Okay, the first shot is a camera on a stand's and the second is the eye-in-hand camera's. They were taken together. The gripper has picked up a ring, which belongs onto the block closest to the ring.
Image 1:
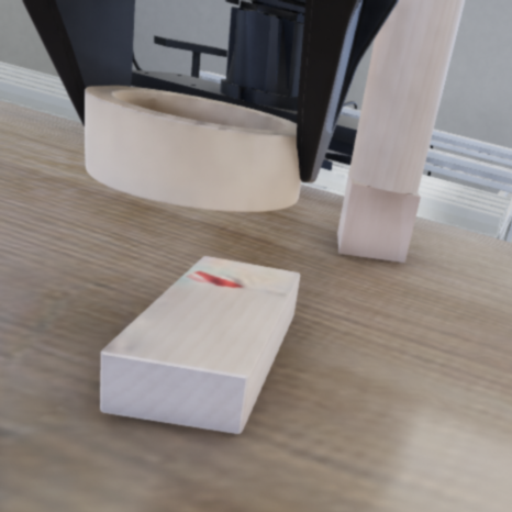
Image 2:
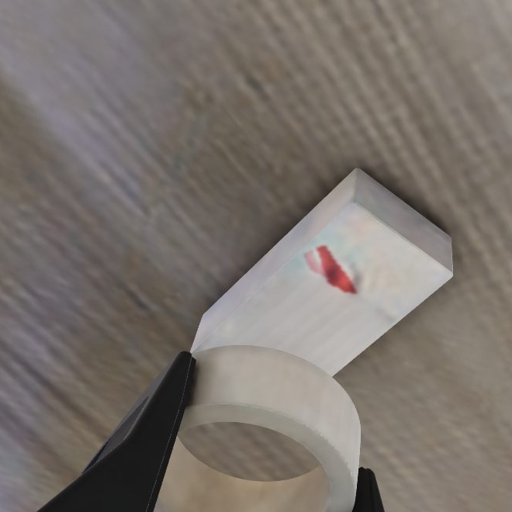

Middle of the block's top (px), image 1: x=221, y=303
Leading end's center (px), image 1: x=199, y=182
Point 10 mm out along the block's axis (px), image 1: x=224, y=265
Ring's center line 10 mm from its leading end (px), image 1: x=202, y=134
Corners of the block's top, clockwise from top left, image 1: x=97, y=350, x=202, y=253, x=302, y=272, x=249, y=376
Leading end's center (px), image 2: x=254, y=424
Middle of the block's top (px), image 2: x=314, y=318
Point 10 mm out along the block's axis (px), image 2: x=308, y=348
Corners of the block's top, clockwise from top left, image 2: x=186, y=355, x=352, y=197, x=455, y=277, x=283, y=419
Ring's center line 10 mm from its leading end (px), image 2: x=245, y=465
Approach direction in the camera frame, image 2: [0.08, -0.51, 0.86]
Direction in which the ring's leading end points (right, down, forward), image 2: [0.06, -0.51, 0.86]
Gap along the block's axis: 31 mm
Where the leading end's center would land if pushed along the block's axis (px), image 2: x=280, y=322
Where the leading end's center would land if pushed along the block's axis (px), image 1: x=192, y=310
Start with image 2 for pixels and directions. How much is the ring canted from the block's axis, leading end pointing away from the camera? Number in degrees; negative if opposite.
0
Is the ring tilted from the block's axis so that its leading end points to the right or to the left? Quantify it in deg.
1° left
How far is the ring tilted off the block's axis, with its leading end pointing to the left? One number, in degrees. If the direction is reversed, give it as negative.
1
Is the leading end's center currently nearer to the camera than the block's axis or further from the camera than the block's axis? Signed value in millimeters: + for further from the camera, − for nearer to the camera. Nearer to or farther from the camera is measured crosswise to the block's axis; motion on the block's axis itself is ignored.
3
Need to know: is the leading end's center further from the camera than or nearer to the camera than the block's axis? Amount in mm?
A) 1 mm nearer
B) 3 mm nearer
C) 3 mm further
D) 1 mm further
C
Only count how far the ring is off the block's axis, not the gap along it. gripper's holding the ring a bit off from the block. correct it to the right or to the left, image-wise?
to the right
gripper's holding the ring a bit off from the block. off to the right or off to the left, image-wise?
to the left
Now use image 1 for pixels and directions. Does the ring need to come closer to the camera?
No.
